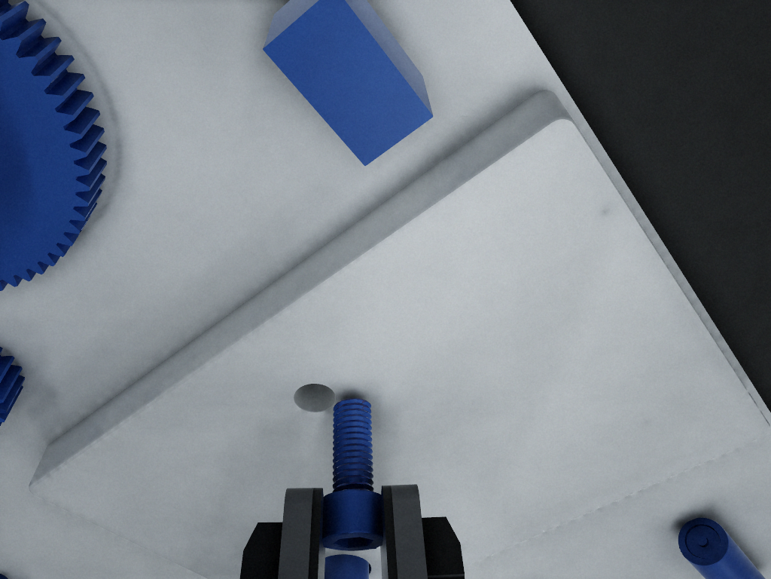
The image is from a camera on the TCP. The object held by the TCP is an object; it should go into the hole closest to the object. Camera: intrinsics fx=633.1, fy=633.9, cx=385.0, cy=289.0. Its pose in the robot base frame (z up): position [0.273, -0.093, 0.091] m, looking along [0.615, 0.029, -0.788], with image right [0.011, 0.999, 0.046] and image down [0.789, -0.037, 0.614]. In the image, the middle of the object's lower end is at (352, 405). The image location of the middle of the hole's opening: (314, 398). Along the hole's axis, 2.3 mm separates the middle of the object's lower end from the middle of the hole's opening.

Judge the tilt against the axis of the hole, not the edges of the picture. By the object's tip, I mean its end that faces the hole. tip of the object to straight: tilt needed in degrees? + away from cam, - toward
+16°
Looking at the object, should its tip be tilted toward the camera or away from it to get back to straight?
away
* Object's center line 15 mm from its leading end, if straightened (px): (352, 462)
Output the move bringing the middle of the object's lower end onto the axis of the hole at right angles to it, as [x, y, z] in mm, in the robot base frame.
[-0.2, -8.3, 0.0]
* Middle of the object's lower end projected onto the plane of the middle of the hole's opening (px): (352, 397)
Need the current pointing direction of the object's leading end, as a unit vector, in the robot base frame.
[-0.27, 0.02, -0.96]
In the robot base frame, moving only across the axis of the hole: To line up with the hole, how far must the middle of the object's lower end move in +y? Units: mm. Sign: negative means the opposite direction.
-8.3
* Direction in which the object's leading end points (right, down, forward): [-0.03, -0.80, 0.59]
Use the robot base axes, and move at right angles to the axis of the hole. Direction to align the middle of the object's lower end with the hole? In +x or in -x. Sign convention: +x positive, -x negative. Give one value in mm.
-0.2
